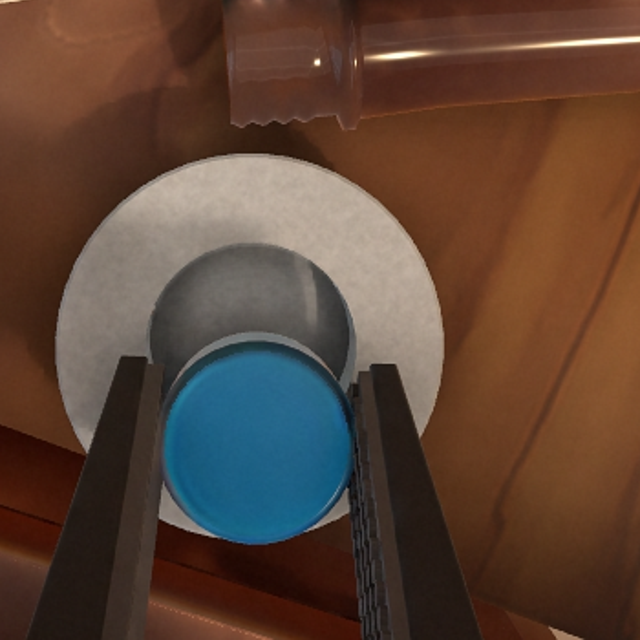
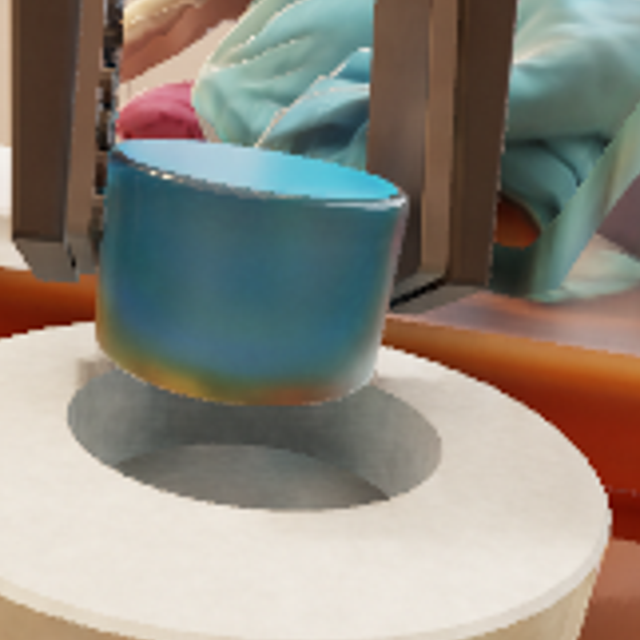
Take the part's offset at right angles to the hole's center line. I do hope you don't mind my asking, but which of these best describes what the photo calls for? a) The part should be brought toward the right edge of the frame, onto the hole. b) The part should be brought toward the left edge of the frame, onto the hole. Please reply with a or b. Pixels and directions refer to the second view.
a
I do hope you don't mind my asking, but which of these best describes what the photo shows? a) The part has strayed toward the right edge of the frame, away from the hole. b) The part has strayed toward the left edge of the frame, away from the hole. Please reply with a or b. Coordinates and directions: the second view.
b
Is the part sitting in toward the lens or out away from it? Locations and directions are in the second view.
out
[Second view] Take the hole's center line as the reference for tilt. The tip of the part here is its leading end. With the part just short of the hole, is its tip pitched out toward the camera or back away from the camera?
Back away from the camera
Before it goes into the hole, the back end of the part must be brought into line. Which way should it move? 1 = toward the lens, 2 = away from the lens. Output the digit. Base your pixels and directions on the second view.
2
